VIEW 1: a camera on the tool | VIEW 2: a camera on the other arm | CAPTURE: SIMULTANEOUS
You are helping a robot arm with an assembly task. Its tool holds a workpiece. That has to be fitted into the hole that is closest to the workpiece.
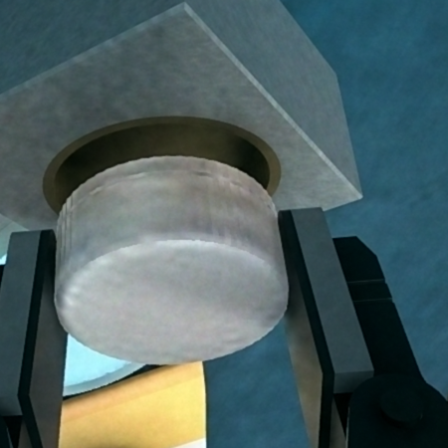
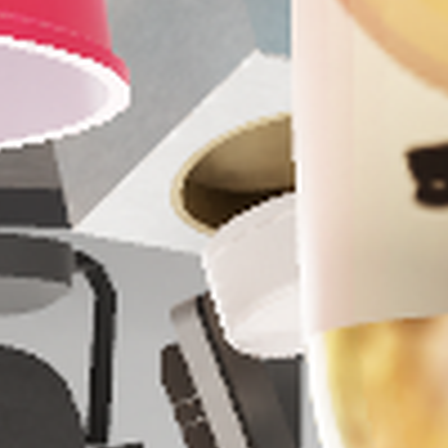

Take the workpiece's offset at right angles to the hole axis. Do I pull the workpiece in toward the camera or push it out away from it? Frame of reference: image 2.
Pull it in toward the camera, 2.3 mm.

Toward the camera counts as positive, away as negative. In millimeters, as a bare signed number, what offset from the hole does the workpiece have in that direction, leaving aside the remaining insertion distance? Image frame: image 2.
-2.3

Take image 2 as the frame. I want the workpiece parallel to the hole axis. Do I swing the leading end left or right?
Right

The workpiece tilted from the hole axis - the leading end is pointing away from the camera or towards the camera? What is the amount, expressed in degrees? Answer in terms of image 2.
9° towards

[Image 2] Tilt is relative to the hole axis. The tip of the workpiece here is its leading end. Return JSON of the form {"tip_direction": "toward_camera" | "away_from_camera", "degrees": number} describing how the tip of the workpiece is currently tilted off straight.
{"tip_direction": "toward_camera", "degrees": 9}

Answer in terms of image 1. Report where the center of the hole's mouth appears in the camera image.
(161, 186)

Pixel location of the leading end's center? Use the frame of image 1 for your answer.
(166, 229)

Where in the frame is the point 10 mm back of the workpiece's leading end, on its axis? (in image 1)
(169, 275)

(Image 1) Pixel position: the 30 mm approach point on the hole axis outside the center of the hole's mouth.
(172, 339)

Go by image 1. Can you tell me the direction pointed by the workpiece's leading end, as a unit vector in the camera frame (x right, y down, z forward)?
[-0.02, -0.77, 0.64]

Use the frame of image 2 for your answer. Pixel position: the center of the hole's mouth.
(289, 176)

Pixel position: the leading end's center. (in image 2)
(305, 229)

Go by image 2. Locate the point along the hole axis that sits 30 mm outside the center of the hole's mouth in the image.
(326, 317)

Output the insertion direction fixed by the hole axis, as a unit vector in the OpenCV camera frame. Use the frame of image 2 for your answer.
[-0.28, -0.85, 0.44]

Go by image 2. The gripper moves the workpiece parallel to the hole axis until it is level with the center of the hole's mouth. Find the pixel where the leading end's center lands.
(292, 182)

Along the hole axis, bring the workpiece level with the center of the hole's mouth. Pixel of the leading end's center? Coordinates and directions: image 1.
(162, 179)

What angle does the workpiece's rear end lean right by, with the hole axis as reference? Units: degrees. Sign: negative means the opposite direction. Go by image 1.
0

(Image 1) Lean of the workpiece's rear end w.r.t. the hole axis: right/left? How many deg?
0°
